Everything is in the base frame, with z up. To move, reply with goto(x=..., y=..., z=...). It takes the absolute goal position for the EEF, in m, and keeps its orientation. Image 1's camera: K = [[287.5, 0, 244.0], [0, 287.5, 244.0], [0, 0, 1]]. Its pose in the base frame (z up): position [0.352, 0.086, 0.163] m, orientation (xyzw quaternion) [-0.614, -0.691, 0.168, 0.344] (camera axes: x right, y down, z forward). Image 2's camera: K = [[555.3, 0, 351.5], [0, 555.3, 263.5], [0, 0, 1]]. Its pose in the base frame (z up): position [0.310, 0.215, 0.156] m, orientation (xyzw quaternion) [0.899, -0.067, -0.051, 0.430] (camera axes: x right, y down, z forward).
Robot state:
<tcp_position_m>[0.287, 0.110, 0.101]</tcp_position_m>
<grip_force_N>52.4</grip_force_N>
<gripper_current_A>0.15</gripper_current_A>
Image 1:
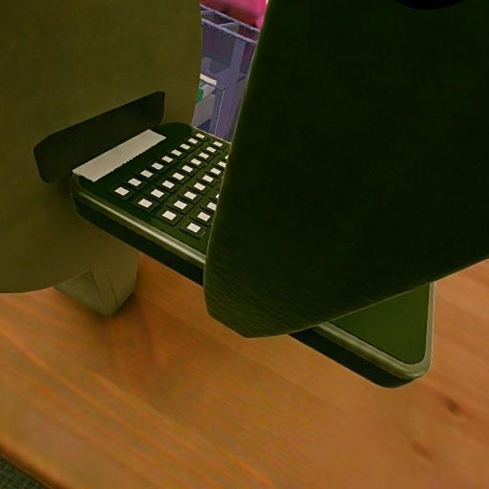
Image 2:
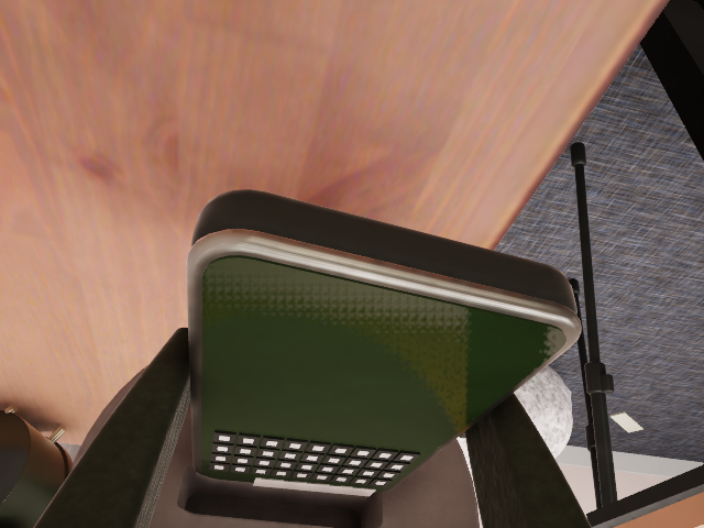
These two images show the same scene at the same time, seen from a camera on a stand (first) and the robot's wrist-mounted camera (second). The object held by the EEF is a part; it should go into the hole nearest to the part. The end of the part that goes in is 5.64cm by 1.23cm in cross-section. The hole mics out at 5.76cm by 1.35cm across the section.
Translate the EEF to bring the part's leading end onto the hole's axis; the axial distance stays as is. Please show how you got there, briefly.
Now at [0.287, 0.110, 0.101]
Move by [-0.002, 0.001, 0.006]
x: 0.287 - 0.002 = 0.285
y: 0.110 + 0.001 = 0.111
z: 0.101 + 0.006 = 0.107
So: goto(x=0.285, y=0.111, z=0.107)
